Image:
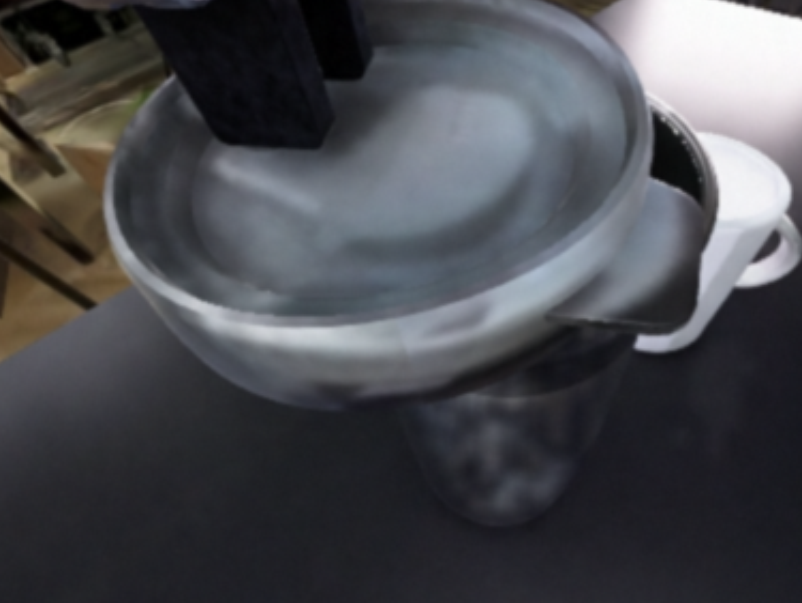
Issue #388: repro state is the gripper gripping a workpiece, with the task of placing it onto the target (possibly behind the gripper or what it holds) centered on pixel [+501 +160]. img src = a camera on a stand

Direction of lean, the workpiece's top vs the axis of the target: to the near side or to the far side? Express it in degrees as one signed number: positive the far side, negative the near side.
-1

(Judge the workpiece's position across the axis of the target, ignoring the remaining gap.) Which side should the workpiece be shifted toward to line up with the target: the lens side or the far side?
the far side

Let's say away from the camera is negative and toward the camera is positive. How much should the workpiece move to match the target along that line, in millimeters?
-7.3 mm

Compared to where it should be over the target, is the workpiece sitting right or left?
left

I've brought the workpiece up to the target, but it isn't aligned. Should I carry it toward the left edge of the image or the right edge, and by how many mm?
The right edge, 24.4 mm

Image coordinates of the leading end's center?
[387, 181]

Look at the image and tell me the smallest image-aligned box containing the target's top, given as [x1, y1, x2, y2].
[316, 61, 721, 333]

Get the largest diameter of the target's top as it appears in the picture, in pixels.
405

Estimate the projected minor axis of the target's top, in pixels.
271

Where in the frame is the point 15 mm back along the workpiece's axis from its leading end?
[372, 120]

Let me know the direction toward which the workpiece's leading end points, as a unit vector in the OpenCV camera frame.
[0.14, 0.60, 0.79]

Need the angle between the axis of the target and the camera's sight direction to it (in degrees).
49

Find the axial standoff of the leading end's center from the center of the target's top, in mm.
4.4

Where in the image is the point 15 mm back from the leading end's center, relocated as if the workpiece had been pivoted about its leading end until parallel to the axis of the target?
[371, 119]

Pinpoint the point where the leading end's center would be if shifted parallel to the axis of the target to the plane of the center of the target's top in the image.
[390, 196]
